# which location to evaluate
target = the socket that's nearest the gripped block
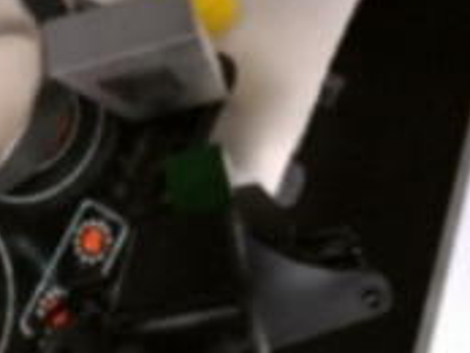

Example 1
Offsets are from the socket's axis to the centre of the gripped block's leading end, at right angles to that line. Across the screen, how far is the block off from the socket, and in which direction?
17 mm to the right
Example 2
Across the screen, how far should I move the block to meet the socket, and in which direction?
17 mm to the left
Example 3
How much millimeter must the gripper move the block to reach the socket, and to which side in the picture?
17 mm to the left
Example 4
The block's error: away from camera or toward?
Away from the camera.
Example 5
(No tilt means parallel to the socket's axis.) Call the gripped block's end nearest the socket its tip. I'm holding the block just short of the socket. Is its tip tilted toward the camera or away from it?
Away from the camera.
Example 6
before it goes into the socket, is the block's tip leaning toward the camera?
no
